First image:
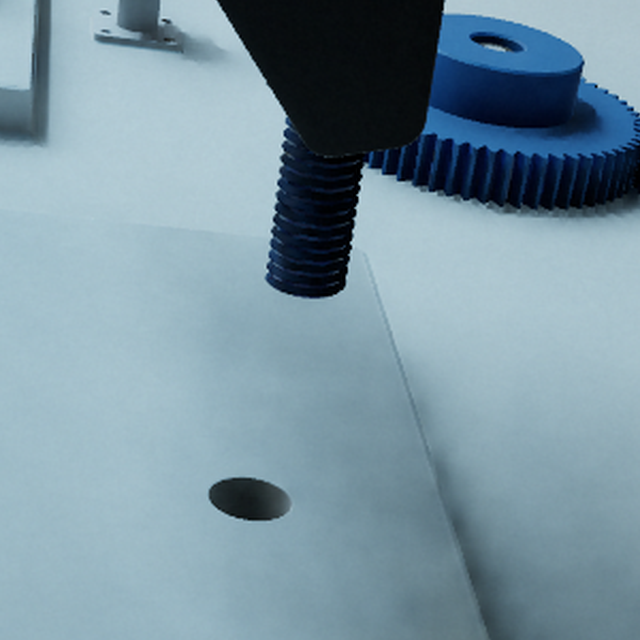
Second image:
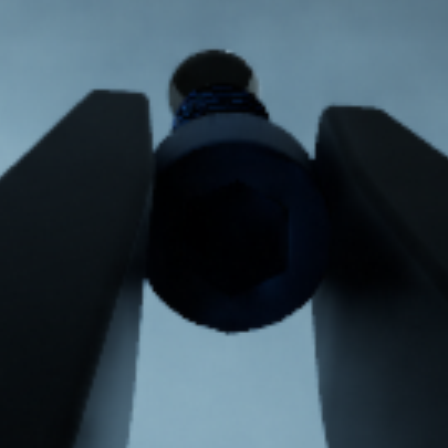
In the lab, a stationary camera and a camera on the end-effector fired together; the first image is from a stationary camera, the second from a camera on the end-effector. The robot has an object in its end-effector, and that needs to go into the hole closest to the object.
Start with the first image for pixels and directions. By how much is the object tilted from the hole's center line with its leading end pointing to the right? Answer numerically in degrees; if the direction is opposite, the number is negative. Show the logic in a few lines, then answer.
Leading end at (305, 282)
10 mm back along its center line: (318, 190)
If it were straight, that would be at (319, 190)
The difference has a component of 1.2 px to the left
At about 10.04 px/mm, that's 1.2 / 10.04 = 0.1 mm
Its rear end leans asin(0.1 / 10) = 1° that way, so its leading end points to the right
Answer: 1
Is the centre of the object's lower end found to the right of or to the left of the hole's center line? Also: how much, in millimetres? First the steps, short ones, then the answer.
Leading end at (305, 282), hole at (250, 498)
Gap along the axis ≈ 26.1 mm
Pushed straight in, it lands at (273, 498)
Its miss has a component of 22.5 px to the right
Scale that way ≈ 9.12 px/mm
Offset = 22.5 / 9.12 = 2.5 mm
Answer: 2.5 mm right
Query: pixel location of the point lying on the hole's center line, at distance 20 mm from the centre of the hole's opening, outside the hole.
(273, 334)
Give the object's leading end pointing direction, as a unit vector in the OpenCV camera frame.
[-0.18, 0.83, 0.53]
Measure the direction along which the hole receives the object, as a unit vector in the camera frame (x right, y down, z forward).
[-0.19, 0.83, 0.53]
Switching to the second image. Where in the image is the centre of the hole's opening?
(214, 95)
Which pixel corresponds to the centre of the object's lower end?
(221, 130)
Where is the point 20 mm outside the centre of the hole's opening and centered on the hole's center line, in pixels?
(220, 143)
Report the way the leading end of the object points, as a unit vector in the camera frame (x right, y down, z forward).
[0.04, -0.08, 1.00]
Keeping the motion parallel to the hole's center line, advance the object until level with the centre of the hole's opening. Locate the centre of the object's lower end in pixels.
(213, 69)
